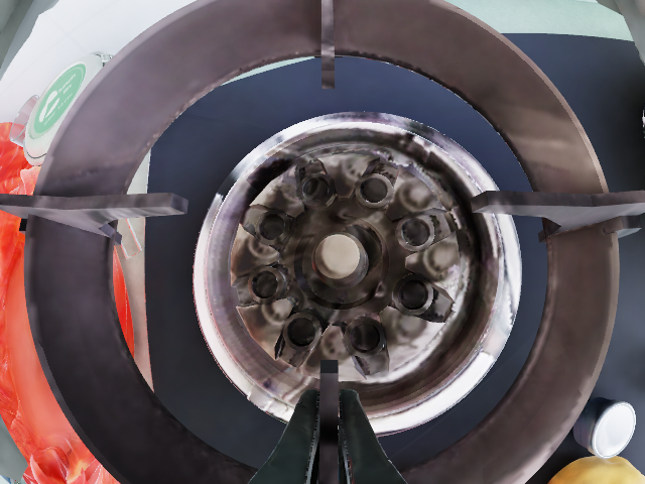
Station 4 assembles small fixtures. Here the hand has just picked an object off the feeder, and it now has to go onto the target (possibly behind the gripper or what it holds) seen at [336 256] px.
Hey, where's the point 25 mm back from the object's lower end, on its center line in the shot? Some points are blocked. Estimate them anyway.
[329, 221]
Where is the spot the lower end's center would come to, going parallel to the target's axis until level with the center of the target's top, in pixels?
[344, 261]
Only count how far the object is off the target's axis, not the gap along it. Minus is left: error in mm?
4.2 mm
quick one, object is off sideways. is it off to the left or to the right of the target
to the right
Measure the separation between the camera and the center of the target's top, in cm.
18.8 cm
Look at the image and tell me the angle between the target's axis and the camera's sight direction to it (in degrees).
14.4
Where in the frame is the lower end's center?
[329, 240]
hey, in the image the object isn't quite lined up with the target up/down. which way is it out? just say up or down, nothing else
down
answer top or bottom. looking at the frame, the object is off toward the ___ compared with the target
bottom
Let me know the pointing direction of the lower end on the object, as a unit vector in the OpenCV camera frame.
[0.03, 0.26, 0.97]
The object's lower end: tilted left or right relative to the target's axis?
Left
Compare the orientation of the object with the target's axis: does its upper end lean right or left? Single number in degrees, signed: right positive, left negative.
9.4
